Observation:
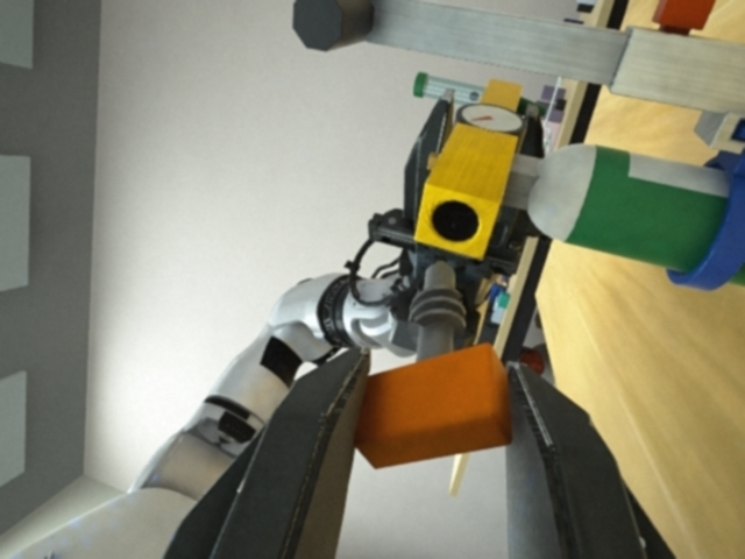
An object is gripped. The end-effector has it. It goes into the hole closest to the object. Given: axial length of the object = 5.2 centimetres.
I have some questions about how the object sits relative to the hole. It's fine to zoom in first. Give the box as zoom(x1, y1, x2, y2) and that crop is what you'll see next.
zoom(350, 150, 560, 360)
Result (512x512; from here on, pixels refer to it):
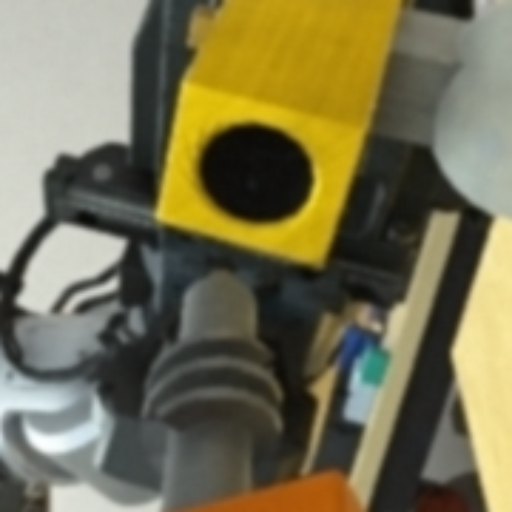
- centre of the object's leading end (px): [221, 279]
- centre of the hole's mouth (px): [254, 177]
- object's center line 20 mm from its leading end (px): [212, 408]
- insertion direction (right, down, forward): [0.31, -0.63, 0.71]
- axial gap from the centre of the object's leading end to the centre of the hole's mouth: 15.6 mm
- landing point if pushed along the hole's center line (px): [250, 195]
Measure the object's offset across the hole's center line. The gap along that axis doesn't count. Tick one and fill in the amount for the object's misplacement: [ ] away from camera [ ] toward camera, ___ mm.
Away from camera, 2.5 mm
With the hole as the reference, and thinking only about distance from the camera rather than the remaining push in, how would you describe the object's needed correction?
Closer to the camera
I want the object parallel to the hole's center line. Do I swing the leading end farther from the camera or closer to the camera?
closer
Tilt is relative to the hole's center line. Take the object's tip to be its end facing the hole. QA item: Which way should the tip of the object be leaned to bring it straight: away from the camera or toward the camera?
The tip should be leaned 6° toward the camera.
